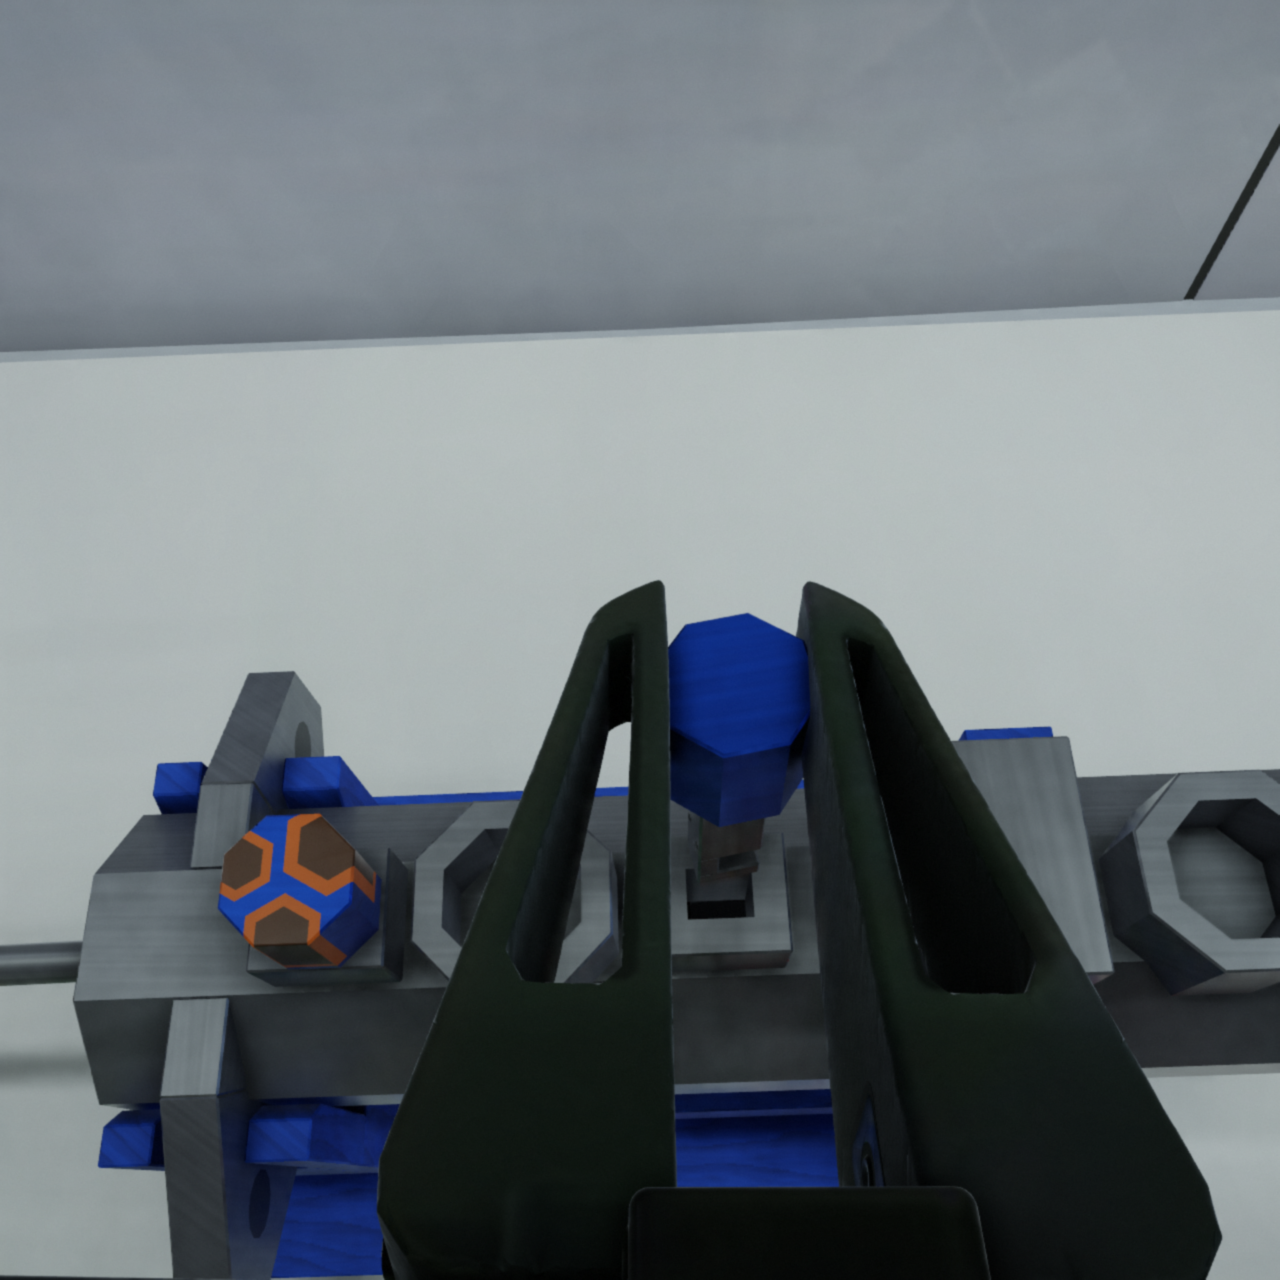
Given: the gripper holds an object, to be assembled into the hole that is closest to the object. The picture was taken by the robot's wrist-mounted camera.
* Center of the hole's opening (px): (719,892)
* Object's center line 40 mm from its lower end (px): (735,692)
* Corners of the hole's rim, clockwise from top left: (685,868), (751,866), (754,917), (687,920)
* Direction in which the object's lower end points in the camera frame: [0.03, 0.56, 0.83]
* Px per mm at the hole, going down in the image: 7.6
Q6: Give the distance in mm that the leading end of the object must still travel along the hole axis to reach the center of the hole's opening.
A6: Hard to tell when looking along the axis: about 3 to 20 mm. A look from the side would help.
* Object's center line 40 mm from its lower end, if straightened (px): (733,751)
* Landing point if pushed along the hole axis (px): (721,868)
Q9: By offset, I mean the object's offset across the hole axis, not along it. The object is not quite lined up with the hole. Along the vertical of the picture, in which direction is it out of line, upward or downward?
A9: Upward
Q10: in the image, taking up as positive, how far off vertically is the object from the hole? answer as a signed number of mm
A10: +3.3 mm
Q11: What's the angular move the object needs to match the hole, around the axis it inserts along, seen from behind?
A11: 10 degrees clockwise
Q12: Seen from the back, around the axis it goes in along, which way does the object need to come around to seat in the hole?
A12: Clockwise
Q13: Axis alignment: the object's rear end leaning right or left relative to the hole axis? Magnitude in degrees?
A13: Right, 1°
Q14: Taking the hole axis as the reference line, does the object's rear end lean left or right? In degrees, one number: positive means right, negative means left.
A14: 1
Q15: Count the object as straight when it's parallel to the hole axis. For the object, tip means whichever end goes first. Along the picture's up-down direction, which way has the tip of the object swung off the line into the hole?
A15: Downward
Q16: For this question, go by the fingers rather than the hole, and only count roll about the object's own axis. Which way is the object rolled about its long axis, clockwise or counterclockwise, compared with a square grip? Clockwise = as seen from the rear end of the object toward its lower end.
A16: Counterclockwise
